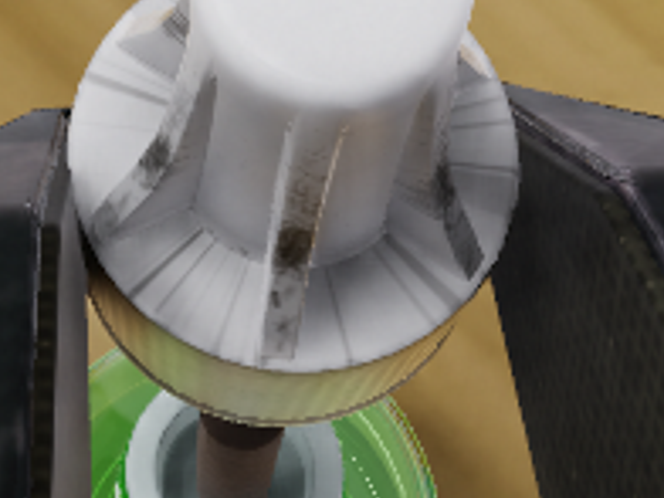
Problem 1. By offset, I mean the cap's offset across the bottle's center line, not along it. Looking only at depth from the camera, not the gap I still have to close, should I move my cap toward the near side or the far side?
Toward the near side.
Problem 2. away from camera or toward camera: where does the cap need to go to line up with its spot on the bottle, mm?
toward camera, 9.5 mm
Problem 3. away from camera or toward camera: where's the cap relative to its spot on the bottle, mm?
away from camera, 9.5 mm
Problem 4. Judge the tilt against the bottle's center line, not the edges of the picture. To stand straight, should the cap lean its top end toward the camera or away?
away
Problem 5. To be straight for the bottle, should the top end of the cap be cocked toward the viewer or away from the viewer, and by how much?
Away from the viewer, 4°
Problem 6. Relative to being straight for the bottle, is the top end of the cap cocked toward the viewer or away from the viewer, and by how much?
Toward the viewer, 4°
